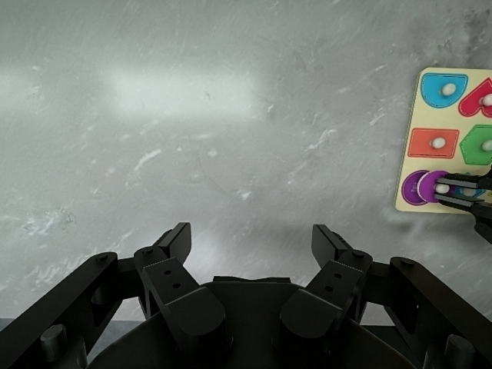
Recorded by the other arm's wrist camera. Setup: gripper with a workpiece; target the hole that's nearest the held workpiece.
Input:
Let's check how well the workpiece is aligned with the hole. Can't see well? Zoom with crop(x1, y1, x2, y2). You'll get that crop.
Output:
crop(370, 130, 470, 230)
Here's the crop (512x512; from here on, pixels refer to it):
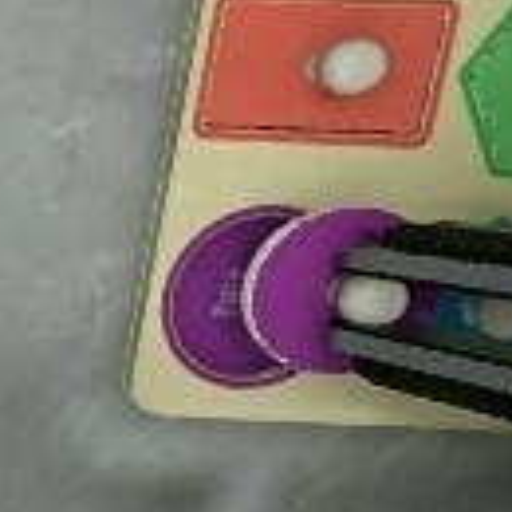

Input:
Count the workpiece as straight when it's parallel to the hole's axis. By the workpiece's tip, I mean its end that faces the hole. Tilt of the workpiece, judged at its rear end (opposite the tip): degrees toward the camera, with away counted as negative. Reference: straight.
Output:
6°

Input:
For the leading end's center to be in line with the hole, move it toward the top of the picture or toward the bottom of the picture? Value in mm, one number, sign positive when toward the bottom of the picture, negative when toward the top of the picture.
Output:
6.7

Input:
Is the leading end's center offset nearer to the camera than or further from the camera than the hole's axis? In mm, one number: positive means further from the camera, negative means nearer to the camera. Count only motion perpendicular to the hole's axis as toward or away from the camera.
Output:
8.8

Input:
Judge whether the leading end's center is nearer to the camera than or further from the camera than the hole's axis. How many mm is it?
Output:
further, 8.8 mm

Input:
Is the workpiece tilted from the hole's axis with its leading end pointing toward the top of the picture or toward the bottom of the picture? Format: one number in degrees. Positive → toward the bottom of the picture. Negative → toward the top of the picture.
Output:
-2

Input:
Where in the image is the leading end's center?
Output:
(335, 289)

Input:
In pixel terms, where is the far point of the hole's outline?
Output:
(337, 317)

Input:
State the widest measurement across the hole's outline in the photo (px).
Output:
178 px

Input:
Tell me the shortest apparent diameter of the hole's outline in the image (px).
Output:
152 px

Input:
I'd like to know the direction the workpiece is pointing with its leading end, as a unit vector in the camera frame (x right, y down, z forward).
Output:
[0.12, -0.19, 0.97]

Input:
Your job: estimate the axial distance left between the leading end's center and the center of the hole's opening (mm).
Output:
10.1 mm

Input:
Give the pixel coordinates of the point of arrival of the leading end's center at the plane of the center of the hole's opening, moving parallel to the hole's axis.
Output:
(300, 281)
